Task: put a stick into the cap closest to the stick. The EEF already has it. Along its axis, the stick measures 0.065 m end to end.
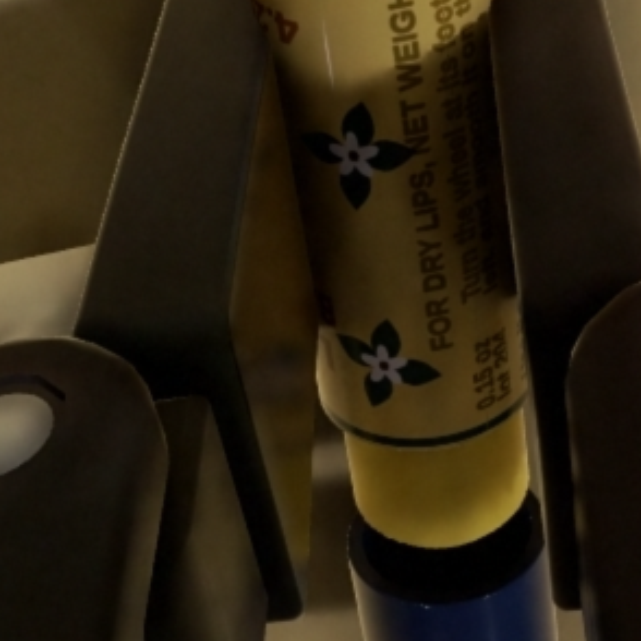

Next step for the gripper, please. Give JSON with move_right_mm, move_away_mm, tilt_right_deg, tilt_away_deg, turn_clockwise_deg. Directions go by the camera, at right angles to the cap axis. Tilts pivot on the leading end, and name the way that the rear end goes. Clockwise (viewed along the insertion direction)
{"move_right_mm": -0.1, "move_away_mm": 0.5, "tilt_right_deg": 0, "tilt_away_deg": 4, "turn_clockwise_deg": 0}
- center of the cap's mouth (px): (446, 529)
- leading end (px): (443, 495)
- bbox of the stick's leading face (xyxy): [357, 435, 529, 562]
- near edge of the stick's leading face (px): (452, 560)
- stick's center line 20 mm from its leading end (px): (415, 281)
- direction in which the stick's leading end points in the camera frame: [0.11, 0.90, 0.43]
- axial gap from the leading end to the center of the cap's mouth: 4 mm
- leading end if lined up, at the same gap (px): (441, 491)
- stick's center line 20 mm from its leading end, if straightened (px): (411, 271)
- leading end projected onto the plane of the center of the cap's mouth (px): (448, 533)
